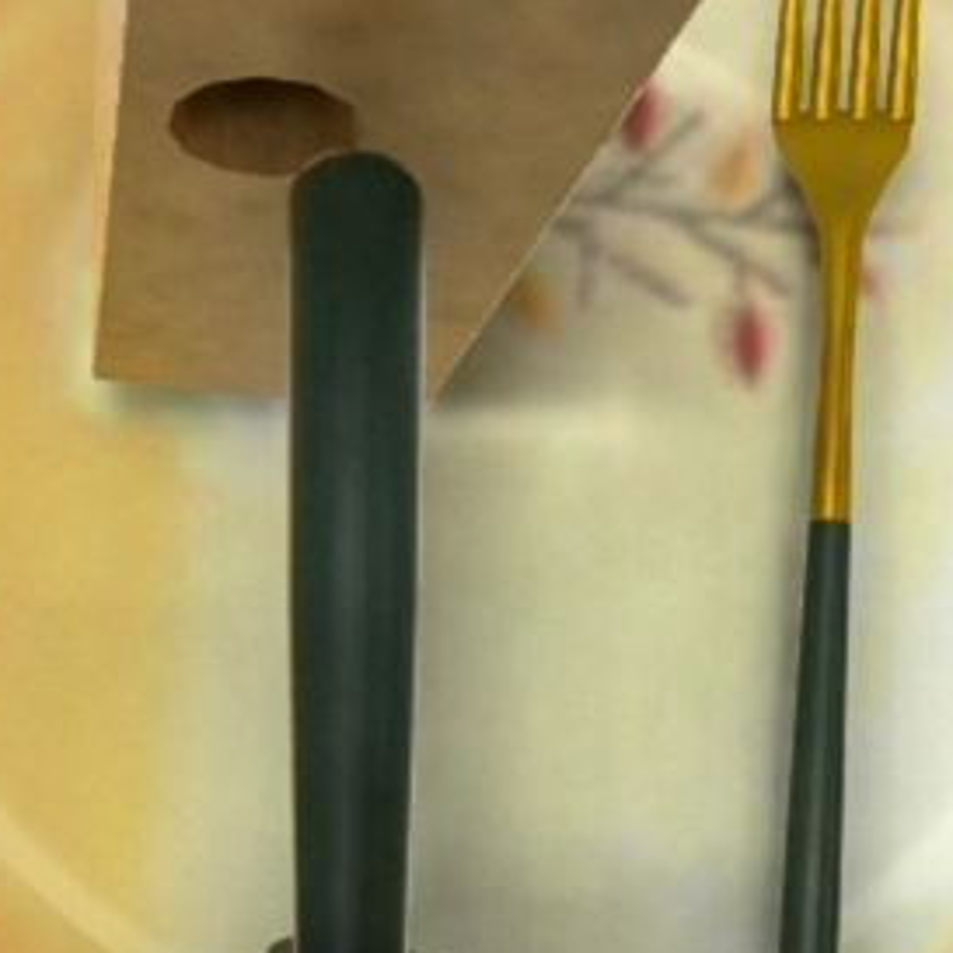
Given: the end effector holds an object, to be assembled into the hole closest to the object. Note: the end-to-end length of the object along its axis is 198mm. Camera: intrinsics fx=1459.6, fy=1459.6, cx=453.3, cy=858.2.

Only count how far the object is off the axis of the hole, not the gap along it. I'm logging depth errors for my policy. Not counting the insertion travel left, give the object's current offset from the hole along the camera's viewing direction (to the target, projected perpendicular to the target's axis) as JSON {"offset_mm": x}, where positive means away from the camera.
{"offset_mm": -2.1}
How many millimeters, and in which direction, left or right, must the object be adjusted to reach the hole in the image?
8.7 mm, left
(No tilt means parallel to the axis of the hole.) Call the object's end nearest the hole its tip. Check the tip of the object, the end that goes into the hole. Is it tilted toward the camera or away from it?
Away from it
